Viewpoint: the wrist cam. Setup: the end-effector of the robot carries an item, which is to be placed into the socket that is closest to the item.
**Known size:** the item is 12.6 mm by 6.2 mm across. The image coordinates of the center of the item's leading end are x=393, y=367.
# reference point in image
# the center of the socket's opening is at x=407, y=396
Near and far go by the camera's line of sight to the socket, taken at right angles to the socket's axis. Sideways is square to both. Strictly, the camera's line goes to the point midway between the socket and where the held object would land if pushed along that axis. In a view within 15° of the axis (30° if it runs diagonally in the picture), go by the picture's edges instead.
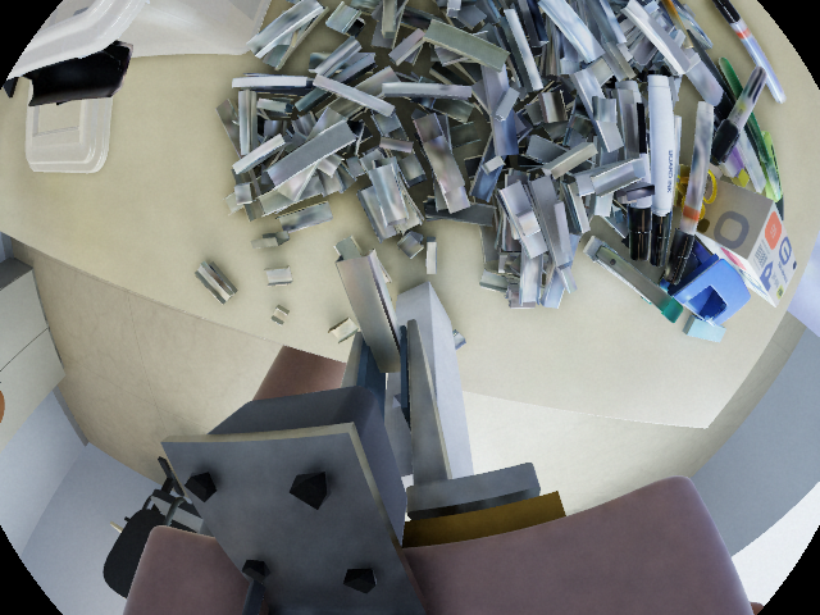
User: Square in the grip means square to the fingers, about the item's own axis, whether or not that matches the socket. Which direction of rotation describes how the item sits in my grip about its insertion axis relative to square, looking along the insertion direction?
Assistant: Clockwise
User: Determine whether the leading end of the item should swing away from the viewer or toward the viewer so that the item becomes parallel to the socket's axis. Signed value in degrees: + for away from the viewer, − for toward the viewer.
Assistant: -8
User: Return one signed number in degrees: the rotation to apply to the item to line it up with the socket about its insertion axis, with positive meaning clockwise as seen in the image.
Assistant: -10
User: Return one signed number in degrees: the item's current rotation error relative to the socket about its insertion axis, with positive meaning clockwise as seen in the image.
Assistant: 10
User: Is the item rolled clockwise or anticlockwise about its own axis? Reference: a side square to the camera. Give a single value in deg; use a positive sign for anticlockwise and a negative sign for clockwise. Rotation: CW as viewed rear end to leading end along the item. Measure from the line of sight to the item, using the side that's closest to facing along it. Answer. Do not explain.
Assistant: -26
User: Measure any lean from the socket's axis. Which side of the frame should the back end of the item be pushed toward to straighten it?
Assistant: Left
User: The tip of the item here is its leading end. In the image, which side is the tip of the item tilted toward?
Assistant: Left
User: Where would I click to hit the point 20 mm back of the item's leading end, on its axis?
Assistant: x=379, y=327
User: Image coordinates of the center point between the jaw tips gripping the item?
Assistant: x=392, y=347
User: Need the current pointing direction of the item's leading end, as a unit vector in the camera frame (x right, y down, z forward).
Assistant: [0.24, 0.83, 0.50]
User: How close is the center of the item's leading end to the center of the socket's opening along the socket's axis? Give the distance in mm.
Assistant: 16.5 mm
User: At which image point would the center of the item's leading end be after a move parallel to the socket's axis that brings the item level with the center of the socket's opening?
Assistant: x=413, y=393
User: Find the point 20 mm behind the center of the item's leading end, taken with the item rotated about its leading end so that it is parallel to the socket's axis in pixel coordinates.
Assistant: x=367, y=329
